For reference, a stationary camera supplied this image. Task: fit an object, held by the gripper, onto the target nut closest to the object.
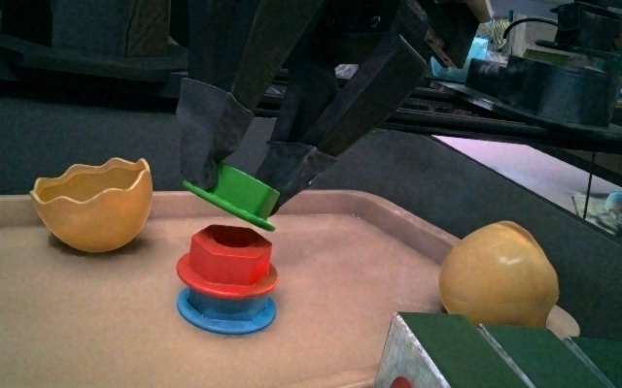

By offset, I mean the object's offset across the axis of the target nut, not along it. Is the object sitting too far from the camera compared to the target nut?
Yes
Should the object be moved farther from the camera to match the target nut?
No
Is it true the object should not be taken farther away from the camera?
Yes
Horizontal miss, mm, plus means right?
-3.2 mm
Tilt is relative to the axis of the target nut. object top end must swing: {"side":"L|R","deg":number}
{"side":"L","deg":19}
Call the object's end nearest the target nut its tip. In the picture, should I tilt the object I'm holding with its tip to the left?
No
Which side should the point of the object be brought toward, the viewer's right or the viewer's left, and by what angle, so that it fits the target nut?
The viewer's right, 19°
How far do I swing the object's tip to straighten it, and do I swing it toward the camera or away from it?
18°, away from the camera
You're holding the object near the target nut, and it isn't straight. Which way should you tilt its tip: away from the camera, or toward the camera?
away
